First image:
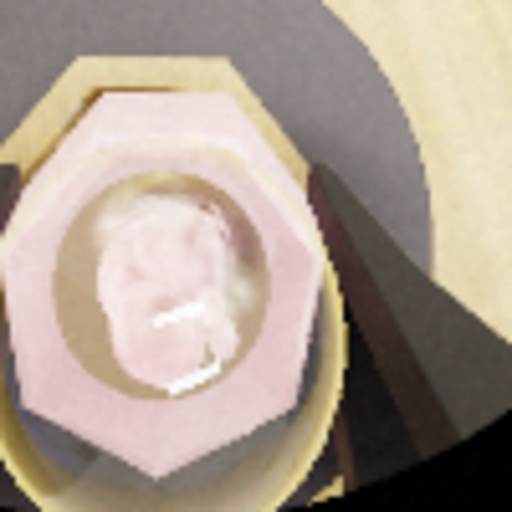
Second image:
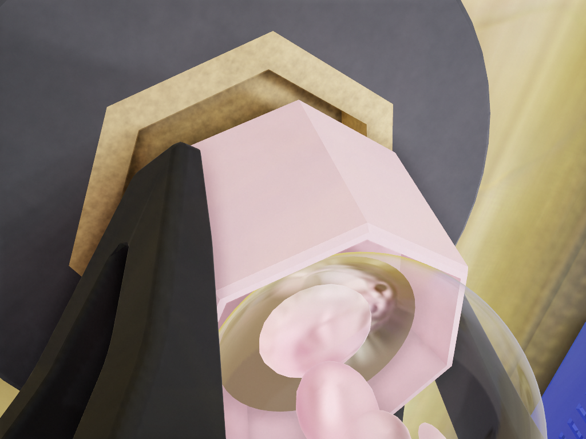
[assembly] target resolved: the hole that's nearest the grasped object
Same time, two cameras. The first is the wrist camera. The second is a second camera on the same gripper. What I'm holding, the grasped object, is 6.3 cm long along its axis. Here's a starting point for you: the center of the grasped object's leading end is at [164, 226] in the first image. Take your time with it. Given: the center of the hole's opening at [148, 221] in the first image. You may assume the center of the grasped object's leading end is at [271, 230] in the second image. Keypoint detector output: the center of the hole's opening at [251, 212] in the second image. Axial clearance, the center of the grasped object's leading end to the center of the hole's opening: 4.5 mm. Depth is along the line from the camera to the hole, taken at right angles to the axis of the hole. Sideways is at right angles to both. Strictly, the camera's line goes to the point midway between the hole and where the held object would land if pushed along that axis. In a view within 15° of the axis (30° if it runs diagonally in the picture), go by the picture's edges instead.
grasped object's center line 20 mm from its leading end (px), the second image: [311, 305]
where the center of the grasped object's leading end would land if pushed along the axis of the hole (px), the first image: [163, 223]
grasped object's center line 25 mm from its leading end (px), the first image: [164, 271]
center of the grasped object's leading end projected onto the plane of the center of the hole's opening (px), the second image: [262, 218]

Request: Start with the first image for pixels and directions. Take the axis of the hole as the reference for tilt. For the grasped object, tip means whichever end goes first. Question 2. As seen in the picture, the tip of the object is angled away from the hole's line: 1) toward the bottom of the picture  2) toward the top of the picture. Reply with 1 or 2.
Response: 2

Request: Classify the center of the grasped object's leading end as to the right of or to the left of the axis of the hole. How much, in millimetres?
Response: right, 3 mm
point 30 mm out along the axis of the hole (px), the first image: [148, 249]
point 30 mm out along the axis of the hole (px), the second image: [324, 311]

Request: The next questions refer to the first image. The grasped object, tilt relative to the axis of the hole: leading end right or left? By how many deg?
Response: right, 1°
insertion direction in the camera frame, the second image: [-0.40, -0.48, 0.78]

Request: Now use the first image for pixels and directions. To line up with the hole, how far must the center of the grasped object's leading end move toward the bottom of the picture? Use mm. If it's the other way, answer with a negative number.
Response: 0

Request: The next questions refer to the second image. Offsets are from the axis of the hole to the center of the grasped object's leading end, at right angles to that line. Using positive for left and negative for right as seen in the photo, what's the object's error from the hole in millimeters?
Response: -1 mm
